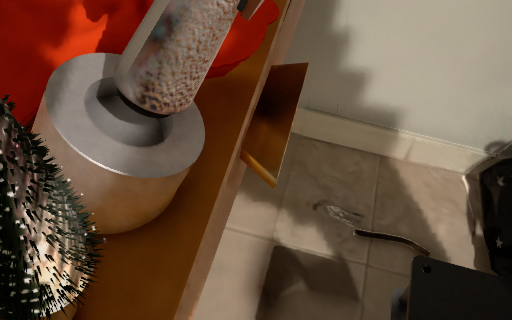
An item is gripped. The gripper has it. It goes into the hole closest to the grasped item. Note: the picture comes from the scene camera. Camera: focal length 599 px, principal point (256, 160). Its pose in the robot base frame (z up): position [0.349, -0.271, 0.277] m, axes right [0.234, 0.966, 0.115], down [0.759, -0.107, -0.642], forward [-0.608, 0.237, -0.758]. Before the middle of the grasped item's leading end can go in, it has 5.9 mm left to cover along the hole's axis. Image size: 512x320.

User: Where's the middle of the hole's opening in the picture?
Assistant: (130, 110)

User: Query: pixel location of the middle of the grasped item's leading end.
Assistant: (145, 98)

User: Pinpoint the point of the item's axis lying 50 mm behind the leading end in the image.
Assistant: (187, 22)

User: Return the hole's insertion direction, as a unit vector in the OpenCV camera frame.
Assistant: [-0.46, 0.60, 0.65]

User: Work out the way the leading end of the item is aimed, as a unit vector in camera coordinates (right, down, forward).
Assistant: [-0.50, 0.67, 0.55]

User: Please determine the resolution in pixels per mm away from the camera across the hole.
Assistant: 1.3

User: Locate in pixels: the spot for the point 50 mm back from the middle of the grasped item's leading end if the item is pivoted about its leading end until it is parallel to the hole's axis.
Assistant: (182, 26)

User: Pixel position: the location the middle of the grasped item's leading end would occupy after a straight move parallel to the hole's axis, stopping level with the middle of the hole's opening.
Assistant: (142, 105)

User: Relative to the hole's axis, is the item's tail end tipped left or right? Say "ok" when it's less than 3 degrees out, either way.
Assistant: ok

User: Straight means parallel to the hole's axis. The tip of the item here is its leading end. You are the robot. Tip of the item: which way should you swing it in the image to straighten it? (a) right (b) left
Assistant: a

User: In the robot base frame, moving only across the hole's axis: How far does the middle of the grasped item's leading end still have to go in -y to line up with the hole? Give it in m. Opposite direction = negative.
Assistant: 0.007

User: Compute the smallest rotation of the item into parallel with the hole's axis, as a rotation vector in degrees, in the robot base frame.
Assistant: [5, 6, -2]

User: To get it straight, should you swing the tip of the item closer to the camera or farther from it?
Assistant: farther

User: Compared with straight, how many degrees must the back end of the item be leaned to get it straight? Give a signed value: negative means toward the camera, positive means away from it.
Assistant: -7°

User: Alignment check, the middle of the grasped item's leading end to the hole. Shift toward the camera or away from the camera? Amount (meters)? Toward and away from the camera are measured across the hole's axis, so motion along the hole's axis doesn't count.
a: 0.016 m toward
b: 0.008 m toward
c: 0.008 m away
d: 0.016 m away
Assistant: b

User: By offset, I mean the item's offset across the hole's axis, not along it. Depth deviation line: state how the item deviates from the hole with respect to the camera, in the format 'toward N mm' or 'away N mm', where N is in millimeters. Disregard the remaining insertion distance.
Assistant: away 8 mm

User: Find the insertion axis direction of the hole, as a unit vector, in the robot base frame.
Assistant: [-0.05, -0.35, -0.93]

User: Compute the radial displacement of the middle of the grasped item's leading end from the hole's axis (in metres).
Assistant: 0.009 m
